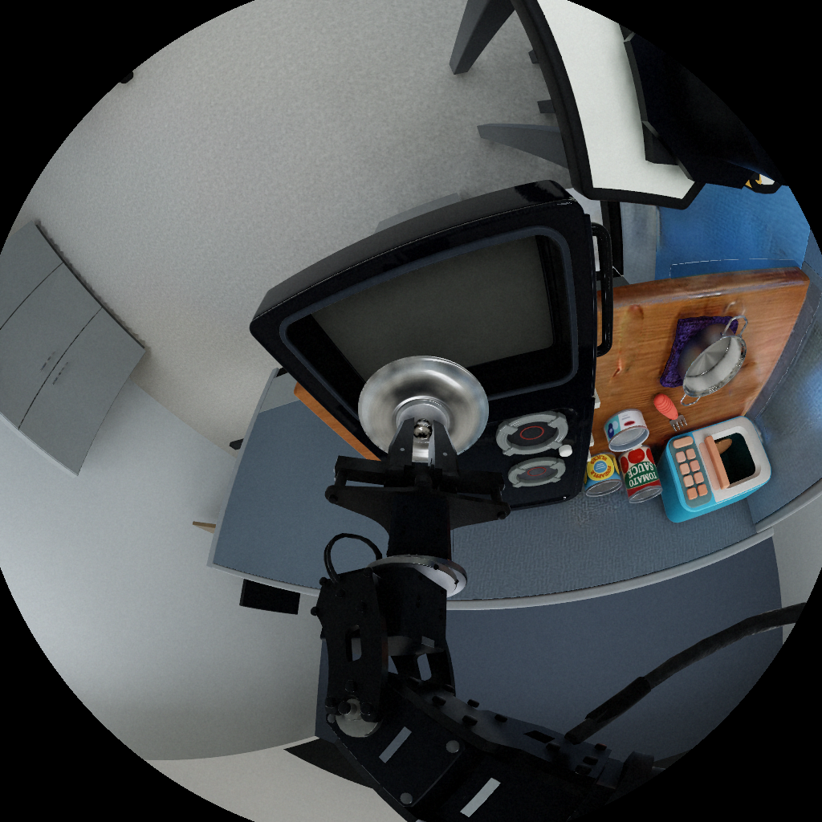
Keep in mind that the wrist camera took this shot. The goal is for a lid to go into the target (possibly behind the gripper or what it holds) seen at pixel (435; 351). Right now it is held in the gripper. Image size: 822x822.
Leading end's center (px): (423, 415)
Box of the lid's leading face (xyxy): [358, 355, 488, 461]
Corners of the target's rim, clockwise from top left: (277, 330), (558, 229), (573, 379), (365, 424)
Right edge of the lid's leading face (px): (488, 416)
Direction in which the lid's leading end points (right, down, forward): [0.05, -0.58, 0.81]
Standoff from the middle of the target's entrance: 47.8 mm
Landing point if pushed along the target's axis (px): (425, 368)
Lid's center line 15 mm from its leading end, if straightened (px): (422, 432)
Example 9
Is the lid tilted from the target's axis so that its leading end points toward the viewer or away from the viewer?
Away
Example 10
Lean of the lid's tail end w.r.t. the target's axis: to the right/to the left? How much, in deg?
Right, 1°
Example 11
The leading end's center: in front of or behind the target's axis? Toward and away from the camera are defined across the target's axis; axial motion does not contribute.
Behind
